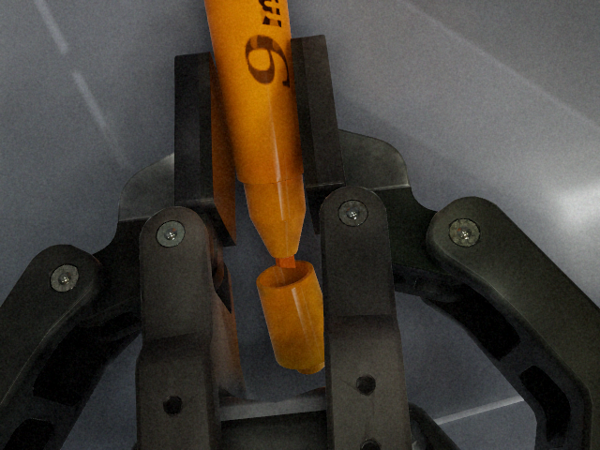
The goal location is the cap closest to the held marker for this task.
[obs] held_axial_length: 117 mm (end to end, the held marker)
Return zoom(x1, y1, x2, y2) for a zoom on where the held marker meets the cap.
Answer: zoom(160, 100, 400, 340)
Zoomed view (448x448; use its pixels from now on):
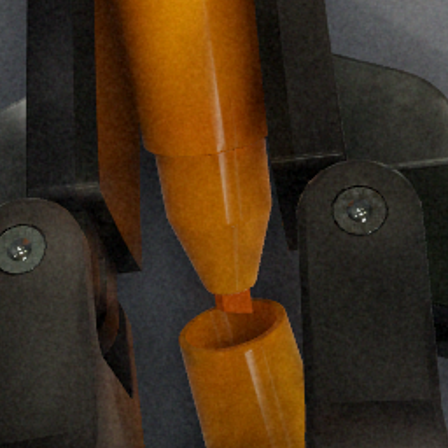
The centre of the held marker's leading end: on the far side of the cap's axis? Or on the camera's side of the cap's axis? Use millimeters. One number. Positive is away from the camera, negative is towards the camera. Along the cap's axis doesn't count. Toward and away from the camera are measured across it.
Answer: -7
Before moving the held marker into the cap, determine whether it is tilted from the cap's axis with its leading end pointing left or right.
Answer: left
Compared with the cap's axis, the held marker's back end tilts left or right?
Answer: right
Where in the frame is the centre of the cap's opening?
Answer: (231, 324)
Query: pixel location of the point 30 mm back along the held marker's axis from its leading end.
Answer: (207, 104)
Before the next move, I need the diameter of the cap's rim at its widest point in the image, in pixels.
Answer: 95 px
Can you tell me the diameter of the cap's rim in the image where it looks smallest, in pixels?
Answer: 41 px
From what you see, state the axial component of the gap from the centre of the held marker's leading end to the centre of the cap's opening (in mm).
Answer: 4 mm
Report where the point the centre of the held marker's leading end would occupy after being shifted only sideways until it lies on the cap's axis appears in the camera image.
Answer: (224, 299)
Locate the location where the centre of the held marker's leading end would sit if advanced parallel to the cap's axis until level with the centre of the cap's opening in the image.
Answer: (246, 341)
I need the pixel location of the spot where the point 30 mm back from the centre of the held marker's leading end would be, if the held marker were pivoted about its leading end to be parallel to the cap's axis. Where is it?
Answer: (179, 110)
